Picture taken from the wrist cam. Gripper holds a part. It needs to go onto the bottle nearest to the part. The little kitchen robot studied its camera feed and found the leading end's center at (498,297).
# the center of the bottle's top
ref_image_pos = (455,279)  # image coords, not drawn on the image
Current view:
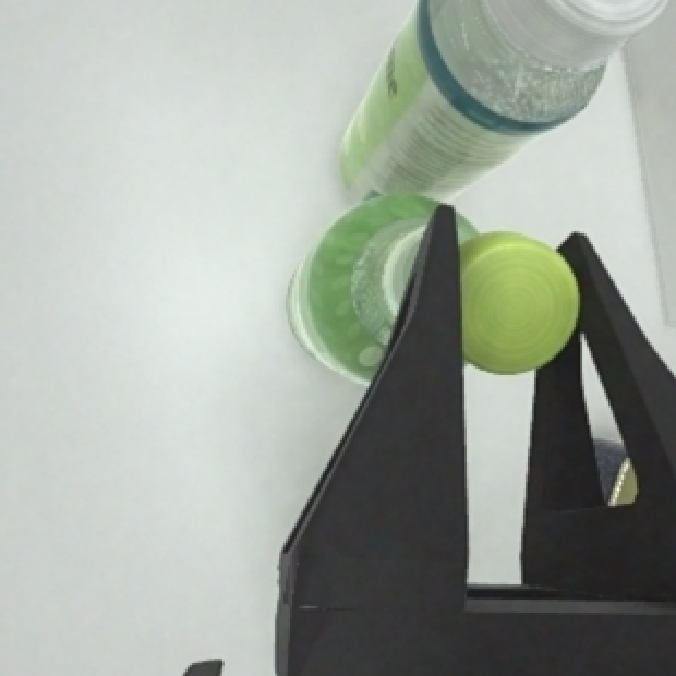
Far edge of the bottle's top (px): (503,271)
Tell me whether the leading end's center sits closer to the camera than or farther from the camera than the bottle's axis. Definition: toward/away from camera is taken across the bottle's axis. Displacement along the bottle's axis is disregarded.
Farther
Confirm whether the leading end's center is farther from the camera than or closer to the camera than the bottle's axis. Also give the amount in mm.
Farther, 5.8 mm
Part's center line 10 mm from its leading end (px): (512,307)
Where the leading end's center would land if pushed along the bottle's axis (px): (481,299)
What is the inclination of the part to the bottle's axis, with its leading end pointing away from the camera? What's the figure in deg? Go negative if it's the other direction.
+10
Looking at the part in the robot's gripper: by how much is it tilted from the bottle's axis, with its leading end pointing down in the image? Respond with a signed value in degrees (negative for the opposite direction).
-13
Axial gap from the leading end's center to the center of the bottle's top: 10.2 mm
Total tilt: 17°
